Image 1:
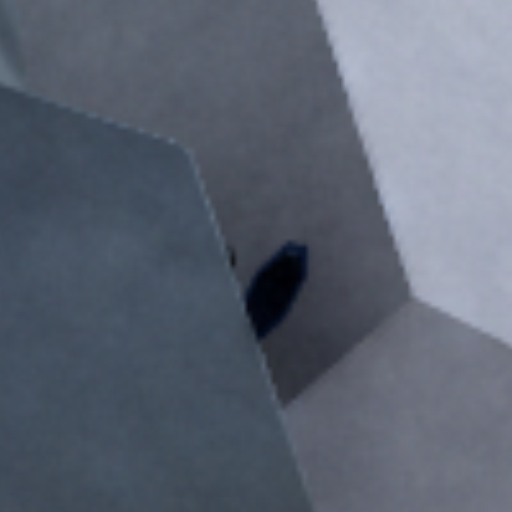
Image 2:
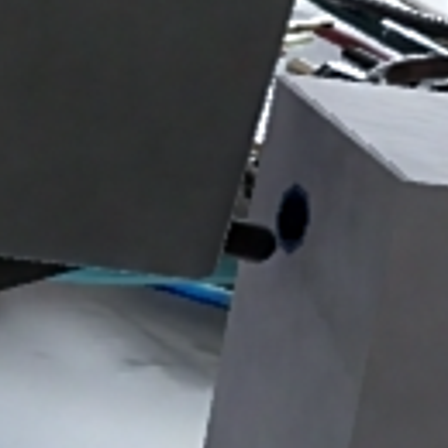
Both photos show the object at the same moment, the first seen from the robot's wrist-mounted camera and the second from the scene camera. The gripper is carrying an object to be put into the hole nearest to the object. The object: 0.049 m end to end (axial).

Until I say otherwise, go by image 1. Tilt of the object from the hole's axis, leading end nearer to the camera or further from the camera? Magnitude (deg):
4 degrees further

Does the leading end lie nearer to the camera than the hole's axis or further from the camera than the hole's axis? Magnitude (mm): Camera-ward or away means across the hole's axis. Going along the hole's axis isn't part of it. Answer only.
2.6 mm further

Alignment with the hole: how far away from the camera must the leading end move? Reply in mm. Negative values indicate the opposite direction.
-2.6

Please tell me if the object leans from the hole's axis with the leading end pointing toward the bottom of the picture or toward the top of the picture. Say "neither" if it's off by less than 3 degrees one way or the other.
up

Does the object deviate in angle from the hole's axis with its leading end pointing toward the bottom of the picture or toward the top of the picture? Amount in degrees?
12 degrees up
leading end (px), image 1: (235, 278)
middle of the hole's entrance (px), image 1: (272, 292)
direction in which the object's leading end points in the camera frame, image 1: [0.80, 0.17, 0.58]
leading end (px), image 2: (277, 249)
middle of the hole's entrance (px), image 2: (292, 218)
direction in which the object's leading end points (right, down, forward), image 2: [0.88, 0.23, 0.42]
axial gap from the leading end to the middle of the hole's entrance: 1.3 mm
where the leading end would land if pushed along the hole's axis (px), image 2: (293, 250)
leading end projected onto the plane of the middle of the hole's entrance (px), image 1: (250, 285)
